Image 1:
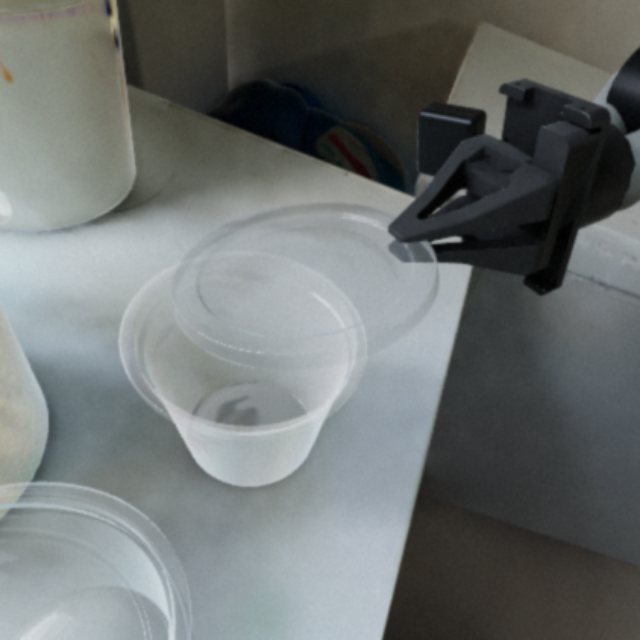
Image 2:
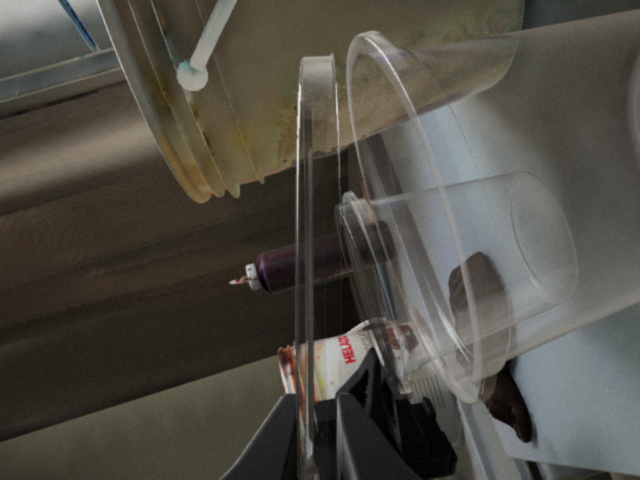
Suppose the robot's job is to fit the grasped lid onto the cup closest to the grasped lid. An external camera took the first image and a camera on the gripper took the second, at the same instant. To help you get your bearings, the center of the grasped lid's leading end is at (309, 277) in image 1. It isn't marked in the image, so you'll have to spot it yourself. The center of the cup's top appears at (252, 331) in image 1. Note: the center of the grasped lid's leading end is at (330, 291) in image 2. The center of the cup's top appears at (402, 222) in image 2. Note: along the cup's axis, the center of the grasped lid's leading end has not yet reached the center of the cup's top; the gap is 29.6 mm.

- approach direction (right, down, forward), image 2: [0.95, -0.29, 0.04]
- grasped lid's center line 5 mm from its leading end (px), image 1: (307, 268)
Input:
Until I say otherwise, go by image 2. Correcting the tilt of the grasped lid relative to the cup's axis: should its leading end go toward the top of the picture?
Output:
yes
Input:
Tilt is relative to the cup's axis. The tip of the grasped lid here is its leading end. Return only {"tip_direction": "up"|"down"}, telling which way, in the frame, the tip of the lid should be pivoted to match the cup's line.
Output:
{"tip_direction": "up"}
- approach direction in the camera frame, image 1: [-0.25, 0.53, 0.81]
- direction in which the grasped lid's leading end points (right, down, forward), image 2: [1.00, 0.00, 0.01]
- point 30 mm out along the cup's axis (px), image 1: (251, 289)
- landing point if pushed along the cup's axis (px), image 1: (304, 318)
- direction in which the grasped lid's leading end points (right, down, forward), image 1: [0.01, 0.66, 0.75]
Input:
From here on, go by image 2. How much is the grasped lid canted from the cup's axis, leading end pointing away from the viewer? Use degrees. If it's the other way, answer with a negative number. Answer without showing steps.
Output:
-0.7
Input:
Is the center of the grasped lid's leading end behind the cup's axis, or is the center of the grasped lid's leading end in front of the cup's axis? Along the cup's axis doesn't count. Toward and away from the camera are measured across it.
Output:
in front
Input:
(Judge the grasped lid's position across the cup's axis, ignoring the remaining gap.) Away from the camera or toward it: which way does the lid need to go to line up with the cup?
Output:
away
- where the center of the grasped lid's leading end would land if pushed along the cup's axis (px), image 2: (431, 259)
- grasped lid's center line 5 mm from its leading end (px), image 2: (312, 291)
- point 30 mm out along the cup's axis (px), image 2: (313, 250)
